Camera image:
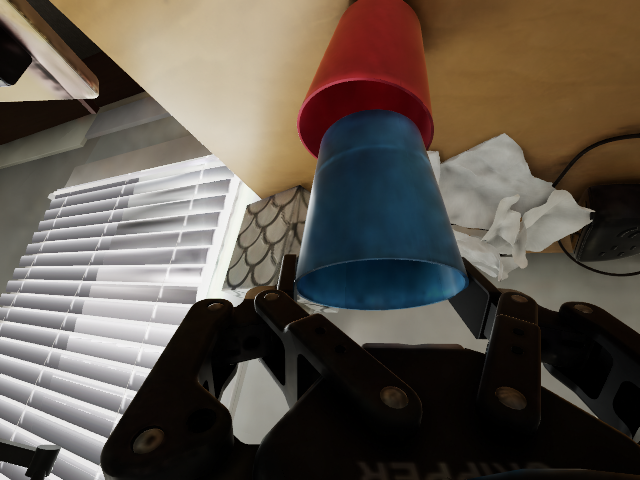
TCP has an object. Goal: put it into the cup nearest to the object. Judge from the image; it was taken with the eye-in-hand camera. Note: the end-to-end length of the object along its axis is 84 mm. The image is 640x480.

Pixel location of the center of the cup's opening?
(362, 135)
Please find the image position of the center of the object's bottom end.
(369, 148)
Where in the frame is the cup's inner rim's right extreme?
(429, 143)
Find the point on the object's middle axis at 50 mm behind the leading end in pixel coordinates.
(374, 225)
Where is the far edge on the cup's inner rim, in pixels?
(358, 174)
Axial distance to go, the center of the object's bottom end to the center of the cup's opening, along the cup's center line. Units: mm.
6.2 mm
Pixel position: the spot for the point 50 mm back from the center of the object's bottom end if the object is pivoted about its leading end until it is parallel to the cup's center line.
(359, 226)
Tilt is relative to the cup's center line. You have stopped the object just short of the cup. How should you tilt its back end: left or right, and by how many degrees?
Left, 8°
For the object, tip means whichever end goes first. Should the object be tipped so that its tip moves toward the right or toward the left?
Its tip should move toward the right.
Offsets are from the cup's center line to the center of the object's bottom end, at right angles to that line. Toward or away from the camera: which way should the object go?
Toward the camera
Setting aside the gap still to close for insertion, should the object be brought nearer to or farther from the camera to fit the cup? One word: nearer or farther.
nearer
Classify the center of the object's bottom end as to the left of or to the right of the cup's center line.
Right
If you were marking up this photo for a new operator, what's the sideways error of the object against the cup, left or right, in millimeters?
Right, 4.9 mm
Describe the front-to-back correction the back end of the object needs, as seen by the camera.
Leaning away from the camera
